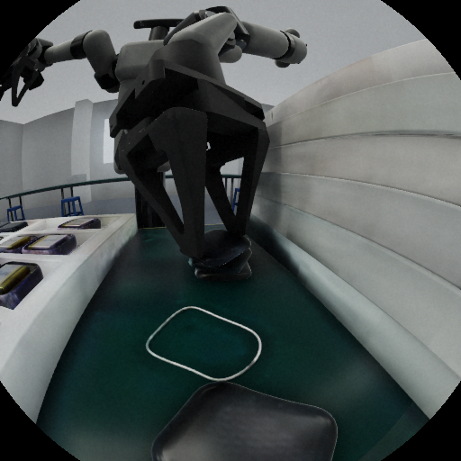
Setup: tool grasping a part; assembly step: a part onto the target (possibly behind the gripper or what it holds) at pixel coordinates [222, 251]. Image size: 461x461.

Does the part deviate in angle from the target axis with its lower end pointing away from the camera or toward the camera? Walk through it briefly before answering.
Lower end at [216, 246]
10 mm back along its center line: [216, 233]
If it were straight, that would be at [216, 232]
The difference has a component of 0.4 px toward the camera
At about 0.47 px/mm, that's 0.4 / 0.47 = 0.9 mm
Its tail end leans asin(0.9 / 10) = 5° that way, so its lower end points away from the camera
=> away
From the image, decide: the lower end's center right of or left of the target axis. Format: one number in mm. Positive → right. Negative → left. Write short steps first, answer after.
Lower end at [216, 246], target at [222, 251]
Gap along the axis ≈ 6.3 mm
Pushed straight on, it lands at [216, 254]
Its miss has a component of 6.0 px left
Scale that way ≈ 1.38 px/mm
Offset = 6.0 / 1.38 = 4.3 mm
=> -4.3
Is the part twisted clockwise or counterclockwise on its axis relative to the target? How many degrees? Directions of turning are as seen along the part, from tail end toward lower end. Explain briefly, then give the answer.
Across its lower end, its midline runs from [196, 238] to [239, 254]
Matched to the target, that would run from [192, 240] to [242, 251]
So it's rolled about 15° clockwise
=> 15 degrees clockwise
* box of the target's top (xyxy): [186, 239, 252, 269]
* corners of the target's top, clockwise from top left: [186, 258], [213, 239], [252, 245], [234, 269]
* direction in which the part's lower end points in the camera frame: [-0.04, 0.92, 0.38]
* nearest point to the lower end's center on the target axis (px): [222, 243]
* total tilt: 4 degrees
